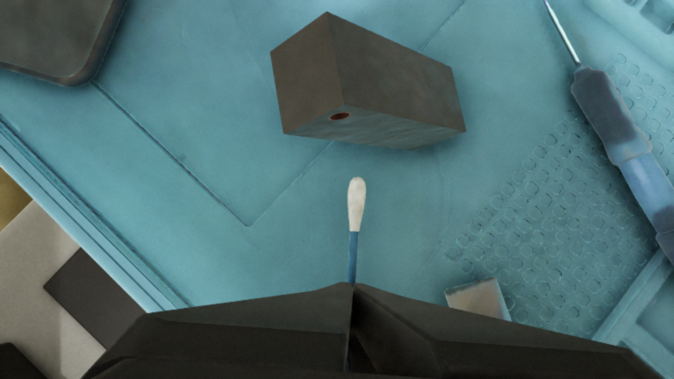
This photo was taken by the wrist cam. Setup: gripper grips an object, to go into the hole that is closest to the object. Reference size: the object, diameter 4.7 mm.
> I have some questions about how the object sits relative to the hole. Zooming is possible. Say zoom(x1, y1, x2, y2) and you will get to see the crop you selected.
zoom(230, 40, 470, 280)
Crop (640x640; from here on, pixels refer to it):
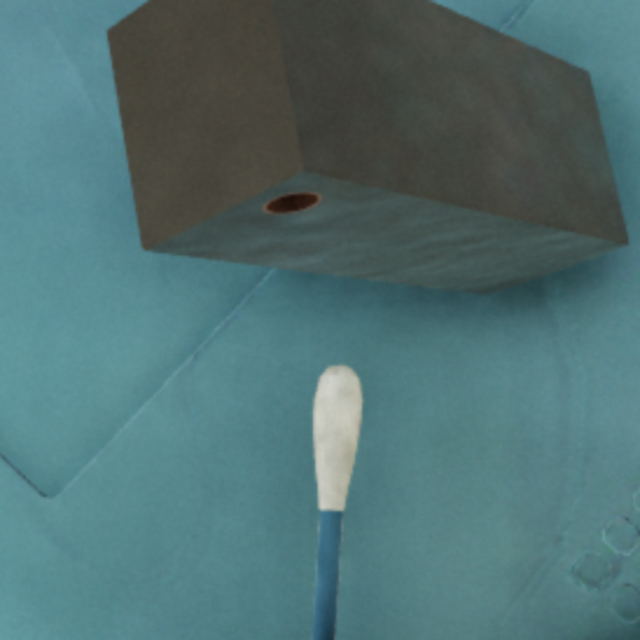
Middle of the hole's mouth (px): (292, 203)
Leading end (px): (340, 365)
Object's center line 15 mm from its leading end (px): (330, 516)
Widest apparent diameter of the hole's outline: 53 px
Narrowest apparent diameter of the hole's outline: 17 px
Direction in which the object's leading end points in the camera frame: [0.07, -0.98, 0.17]
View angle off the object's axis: 78 degrees
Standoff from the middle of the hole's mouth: 18 mm
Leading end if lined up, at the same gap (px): (323, 371)
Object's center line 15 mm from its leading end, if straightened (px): (368, 514)
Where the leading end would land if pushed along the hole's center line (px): (308, 193)
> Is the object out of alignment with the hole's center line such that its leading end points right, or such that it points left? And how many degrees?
14 degrees right
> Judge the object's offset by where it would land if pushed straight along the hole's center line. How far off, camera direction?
2 mm too close to the camera.
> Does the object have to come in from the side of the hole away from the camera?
No
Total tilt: 14 degrees
